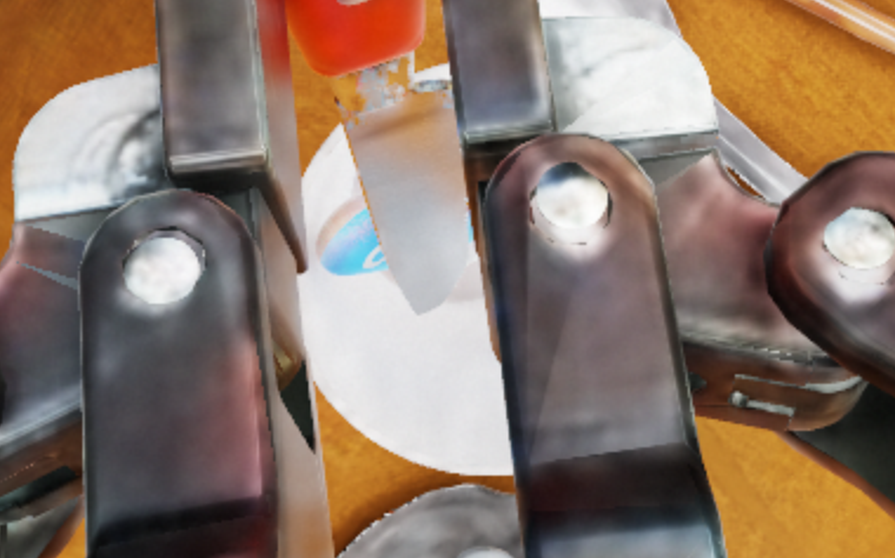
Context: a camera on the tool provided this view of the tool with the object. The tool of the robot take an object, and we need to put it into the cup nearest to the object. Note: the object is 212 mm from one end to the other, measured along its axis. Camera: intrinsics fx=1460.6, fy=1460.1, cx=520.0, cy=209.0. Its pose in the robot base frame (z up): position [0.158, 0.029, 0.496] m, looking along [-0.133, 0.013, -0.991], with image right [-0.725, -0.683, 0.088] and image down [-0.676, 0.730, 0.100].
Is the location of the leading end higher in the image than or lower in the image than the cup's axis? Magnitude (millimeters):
lower, 2.6 mm
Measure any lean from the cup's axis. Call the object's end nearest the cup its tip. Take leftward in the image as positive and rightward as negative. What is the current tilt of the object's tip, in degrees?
-4°
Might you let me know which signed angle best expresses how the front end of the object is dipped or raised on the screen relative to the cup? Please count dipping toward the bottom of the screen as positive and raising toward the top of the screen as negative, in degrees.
+23°
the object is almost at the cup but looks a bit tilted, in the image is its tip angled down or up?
its tip is angled down.
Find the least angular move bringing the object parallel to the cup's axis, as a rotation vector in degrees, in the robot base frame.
[-13, -19, 0]
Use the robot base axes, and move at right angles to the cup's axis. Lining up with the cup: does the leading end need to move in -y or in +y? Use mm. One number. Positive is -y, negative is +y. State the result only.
12.3
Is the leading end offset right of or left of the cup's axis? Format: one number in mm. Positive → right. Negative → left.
-15.1
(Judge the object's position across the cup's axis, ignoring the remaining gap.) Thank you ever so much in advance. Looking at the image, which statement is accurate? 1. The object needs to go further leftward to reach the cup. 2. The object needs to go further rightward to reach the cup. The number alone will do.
2
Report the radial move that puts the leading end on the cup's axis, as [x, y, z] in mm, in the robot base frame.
[-9.2, -12.3, 0.0]
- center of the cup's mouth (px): [494, 269]
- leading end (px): [426, 311]
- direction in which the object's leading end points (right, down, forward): [0.00, 0.29, 0.96]
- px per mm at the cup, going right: 4.7
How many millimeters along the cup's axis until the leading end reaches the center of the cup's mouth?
Hard to tell when looking along the axis: probably 28 to 60 mm. A side view would help.
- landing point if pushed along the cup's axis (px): [422, 283]
